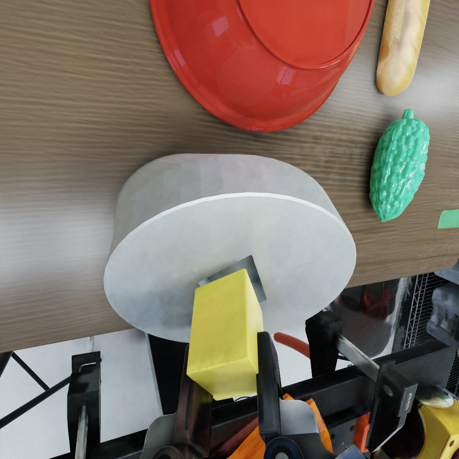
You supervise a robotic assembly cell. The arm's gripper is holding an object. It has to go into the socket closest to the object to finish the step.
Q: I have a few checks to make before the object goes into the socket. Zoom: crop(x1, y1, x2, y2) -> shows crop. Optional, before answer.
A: crop(120, 240, 320, 440)
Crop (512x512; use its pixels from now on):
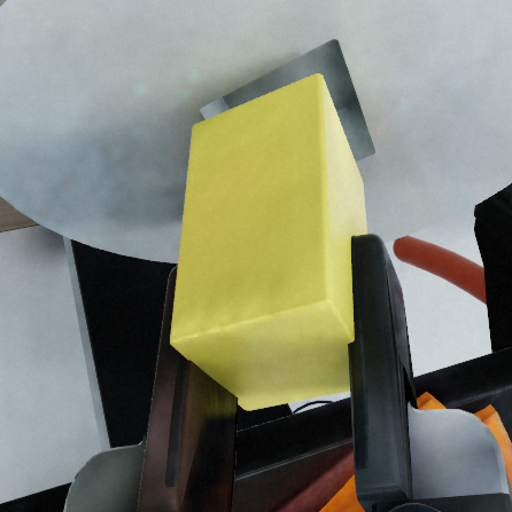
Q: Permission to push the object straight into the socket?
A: No. Tilt the object's back end 6° right, pivoting on its leading end. Shift the object 2.8 mm right. Then slide it straight in.
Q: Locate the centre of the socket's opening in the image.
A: (293, 132)
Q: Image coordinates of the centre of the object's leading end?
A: (282, 154)
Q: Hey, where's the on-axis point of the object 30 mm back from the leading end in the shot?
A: (283, 314)
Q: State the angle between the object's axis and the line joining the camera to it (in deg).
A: 59°
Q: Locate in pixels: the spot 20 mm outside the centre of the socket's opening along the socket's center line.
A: (307, 226)
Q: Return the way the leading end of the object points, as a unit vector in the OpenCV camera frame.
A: [-0.01, -0.71, 0.71]
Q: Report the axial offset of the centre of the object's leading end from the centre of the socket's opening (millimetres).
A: 4.6 mm
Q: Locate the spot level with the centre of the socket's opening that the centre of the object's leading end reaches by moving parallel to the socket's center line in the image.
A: (279, 134)
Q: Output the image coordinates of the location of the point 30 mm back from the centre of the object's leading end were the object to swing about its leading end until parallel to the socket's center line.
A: (303, 312)
